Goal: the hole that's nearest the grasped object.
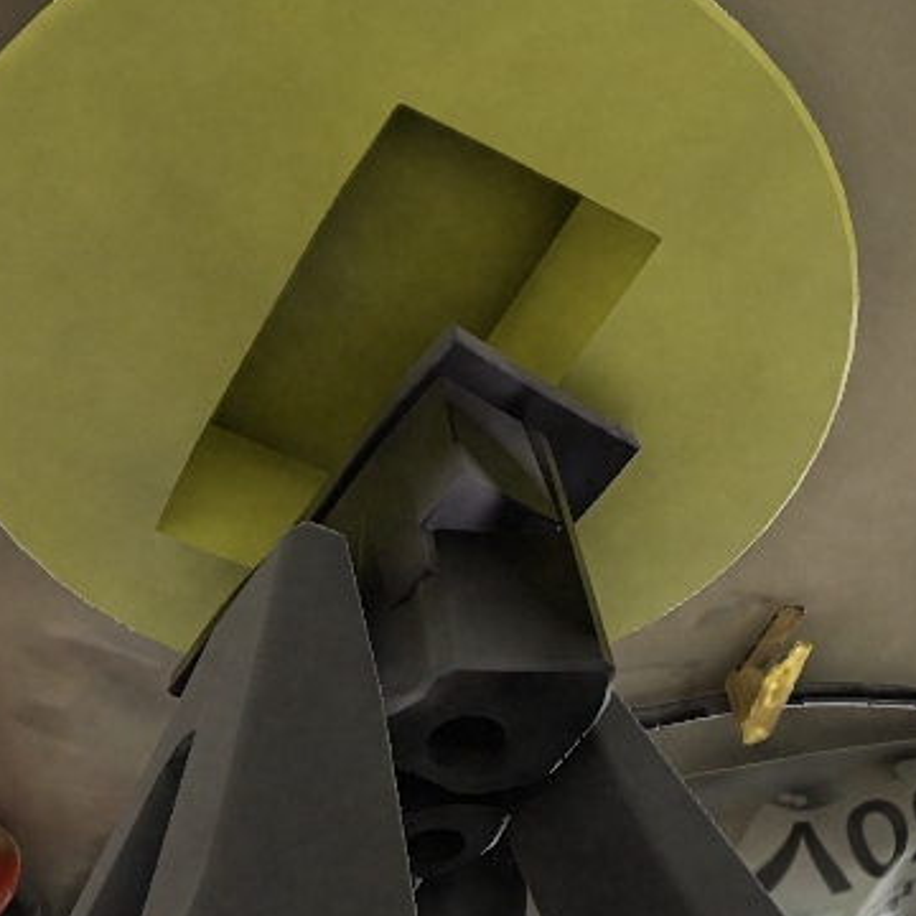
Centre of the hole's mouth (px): (382, 403)
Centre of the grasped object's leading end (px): (389, 565)
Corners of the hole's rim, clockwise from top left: (390, 97), (666, 239), (374, 612), (148, 527)
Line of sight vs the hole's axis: 38°
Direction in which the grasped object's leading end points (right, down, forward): [-0.06, -0.35, 0.93]
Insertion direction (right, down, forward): [0.05, -0.47, 0.88]
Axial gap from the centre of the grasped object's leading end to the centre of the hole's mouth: 4 mm
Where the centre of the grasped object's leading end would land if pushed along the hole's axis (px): (389, 531)
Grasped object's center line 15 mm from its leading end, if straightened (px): (387, 719)
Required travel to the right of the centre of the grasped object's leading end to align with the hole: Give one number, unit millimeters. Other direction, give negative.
-1
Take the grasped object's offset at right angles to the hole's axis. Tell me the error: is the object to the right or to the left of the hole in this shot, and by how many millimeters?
To the right, 1 millimeter
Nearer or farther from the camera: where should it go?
nearer
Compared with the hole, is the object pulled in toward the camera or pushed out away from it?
Pushed out
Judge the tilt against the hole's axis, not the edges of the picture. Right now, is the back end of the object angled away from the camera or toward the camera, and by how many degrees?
Toward the camera, 8 degrees
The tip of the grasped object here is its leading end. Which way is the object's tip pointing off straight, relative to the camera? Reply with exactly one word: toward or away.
away
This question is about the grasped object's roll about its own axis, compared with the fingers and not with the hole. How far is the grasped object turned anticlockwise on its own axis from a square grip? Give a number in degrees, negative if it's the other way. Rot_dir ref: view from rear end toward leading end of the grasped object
-7
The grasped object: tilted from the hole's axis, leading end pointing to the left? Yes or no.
Yes
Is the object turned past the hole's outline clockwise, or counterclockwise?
clockwise
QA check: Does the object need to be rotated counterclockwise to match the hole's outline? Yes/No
Yes
